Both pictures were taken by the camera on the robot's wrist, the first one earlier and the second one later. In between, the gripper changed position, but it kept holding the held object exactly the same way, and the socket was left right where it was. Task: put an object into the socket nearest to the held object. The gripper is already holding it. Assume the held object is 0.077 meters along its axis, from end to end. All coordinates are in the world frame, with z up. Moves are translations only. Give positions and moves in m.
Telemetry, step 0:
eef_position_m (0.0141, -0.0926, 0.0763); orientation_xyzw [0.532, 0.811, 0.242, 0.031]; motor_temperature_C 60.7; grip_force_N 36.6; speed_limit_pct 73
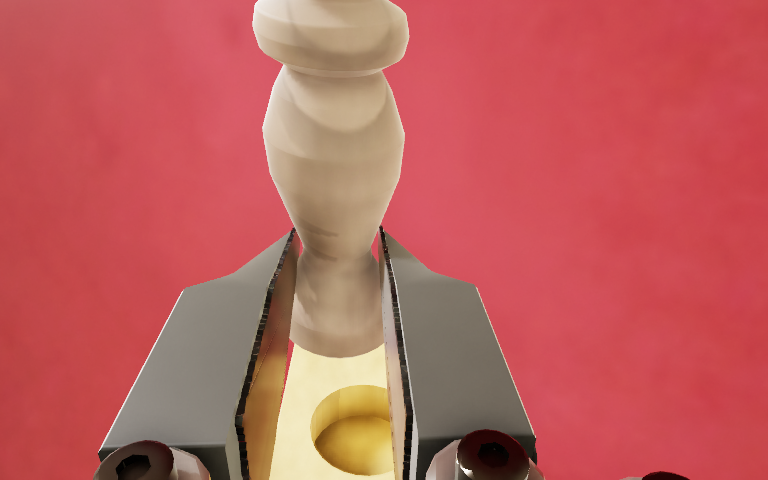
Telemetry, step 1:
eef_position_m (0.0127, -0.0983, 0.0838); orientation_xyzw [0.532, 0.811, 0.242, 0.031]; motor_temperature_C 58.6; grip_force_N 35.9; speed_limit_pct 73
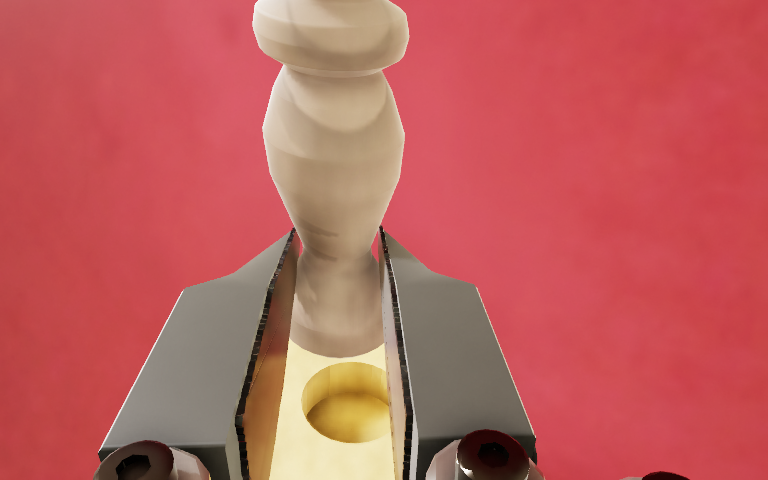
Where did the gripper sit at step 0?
(0.0141, -0.0926, 0.0763)
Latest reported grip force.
35.9 N
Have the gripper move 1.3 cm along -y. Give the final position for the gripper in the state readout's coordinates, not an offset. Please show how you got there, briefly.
Now at (0.0127, -0.0983, 0.0838)
Move by (0.0000, -0.0130, 0.0000)
x: 0.0127 + 0.0000 = 0.0127
y: -0.0983 - 0.0130 = -0.1113
z: 0.0838 + 0.0000 = 0.0838
Answer: (0.0127, -0.1113, 0.0838)
